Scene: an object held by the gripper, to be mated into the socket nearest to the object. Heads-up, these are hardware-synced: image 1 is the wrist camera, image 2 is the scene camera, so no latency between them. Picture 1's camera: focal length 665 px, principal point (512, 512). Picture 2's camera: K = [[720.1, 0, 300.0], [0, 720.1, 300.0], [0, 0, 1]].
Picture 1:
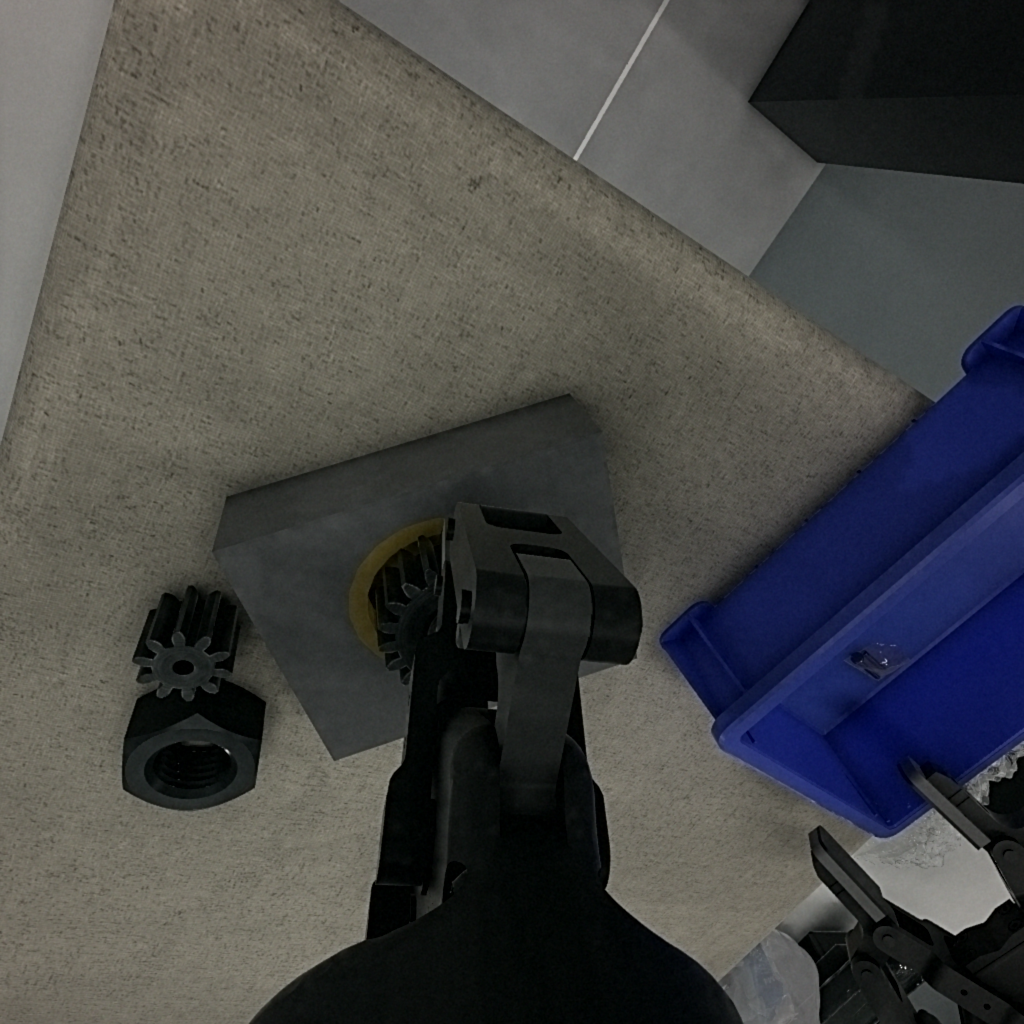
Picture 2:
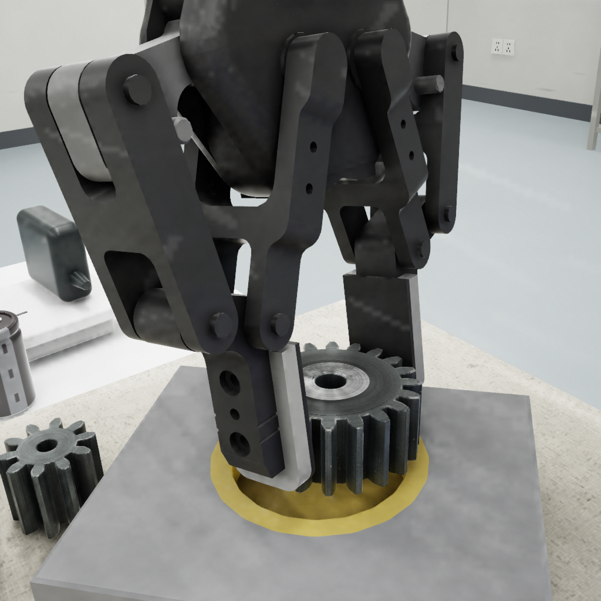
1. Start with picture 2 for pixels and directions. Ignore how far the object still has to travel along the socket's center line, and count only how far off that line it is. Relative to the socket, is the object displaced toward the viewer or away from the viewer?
Away from the viewer
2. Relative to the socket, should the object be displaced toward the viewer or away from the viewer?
Toward the viewer
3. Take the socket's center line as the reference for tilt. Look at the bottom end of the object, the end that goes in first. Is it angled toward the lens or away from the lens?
toward
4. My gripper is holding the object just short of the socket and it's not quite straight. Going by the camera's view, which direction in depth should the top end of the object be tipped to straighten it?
Toward the camera
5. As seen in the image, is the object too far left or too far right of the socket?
Too far right
